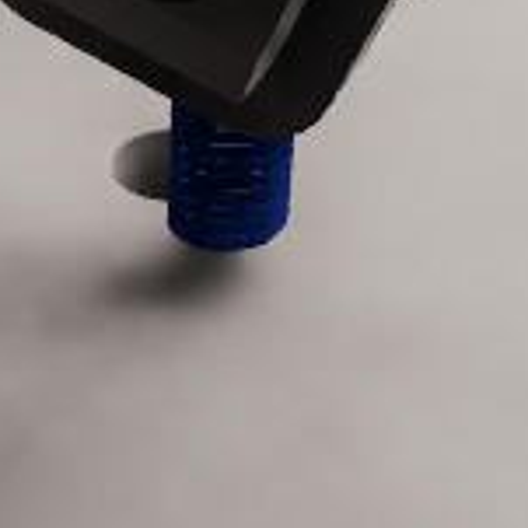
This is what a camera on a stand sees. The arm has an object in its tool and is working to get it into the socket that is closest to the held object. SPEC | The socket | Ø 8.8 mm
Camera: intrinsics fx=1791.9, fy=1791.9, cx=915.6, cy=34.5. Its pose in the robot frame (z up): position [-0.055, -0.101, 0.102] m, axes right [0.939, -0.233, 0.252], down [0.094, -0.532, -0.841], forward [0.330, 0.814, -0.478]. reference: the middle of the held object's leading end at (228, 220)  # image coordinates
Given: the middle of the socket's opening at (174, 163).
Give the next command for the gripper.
Move the object 3.9 mm left and 11.0 mm farther from the camera. Then slide it straight in.
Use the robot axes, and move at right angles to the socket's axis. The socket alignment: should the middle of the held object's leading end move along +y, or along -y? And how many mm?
10.8 mm +y
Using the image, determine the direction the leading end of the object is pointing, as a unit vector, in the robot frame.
[0.03, 0.00, -1.00]
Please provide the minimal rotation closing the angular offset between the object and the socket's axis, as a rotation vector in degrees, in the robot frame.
[0, 1, 0]
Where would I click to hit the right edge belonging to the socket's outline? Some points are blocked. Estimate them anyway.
(238, 166)
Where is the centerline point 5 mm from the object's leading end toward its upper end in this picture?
(231, 163)
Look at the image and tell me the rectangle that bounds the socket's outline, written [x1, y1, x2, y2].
[110, 129, 237, 200]
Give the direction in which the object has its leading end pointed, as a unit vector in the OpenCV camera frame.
[-0.23, 0.84, 0.49]
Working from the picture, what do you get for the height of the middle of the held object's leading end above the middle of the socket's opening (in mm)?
3.3
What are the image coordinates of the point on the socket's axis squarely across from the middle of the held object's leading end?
(177, 128)
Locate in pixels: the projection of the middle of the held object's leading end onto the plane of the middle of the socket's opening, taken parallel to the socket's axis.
(225, 257)
